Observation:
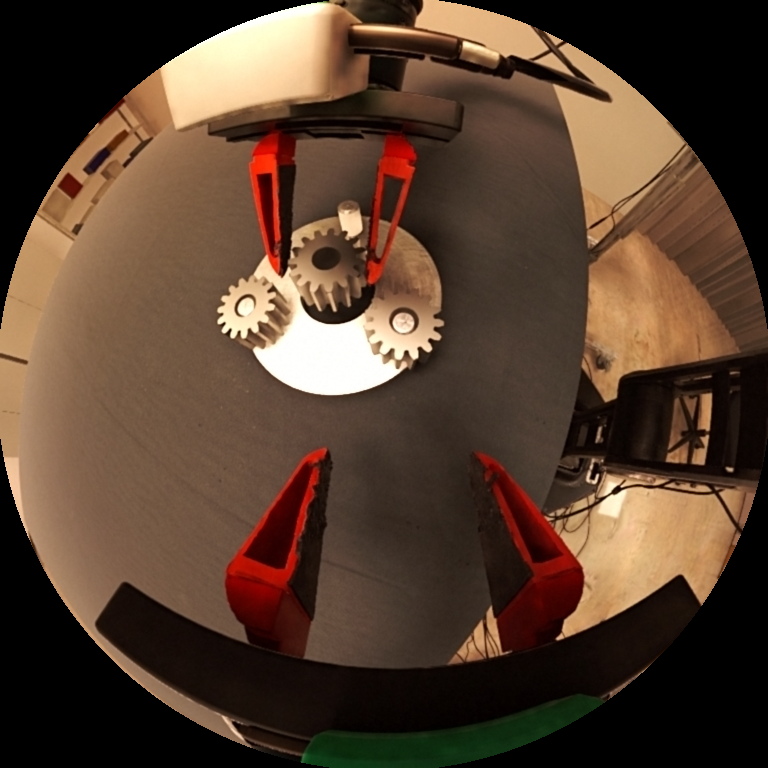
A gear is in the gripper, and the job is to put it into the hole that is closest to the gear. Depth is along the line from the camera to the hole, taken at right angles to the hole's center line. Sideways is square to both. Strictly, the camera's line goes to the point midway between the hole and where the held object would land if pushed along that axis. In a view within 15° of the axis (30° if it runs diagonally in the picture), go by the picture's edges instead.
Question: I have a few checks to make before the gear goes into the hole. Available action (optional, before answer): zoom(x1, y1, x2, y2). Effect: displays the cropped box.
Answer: zoom(240, 240, 380, 380)
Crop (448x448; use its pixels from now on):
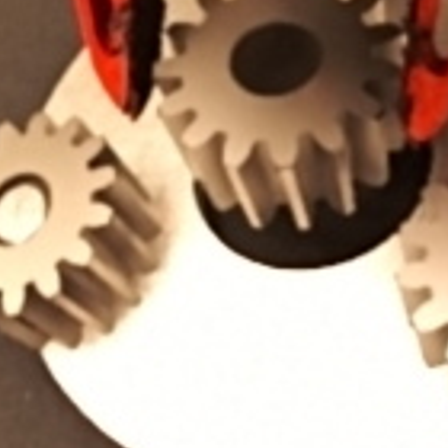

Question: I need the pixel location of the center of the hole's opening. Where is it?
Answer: (310, 159)

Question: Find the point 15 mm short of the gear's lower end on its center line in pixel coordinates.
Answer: (283, 89)

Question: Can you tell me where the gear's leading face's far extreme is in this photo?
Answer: (262, 46)

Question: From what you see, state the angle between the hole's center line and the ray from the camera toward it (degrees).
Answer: 31°

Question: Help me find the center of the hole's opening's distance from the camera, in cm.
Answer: 18.0 cm

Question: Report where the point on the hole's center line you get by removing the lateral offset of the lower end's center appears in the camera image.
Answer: (296, 124)

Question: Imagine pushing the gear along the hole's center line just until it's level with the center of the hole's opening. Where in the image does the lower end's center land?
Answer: (308, 163)

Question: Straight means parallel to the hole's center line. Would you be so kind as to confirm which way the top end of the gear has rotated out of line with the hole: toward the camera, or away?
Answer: Toward

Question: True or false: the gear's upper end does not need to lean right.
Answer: true

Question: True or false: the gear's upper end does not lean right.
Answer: false
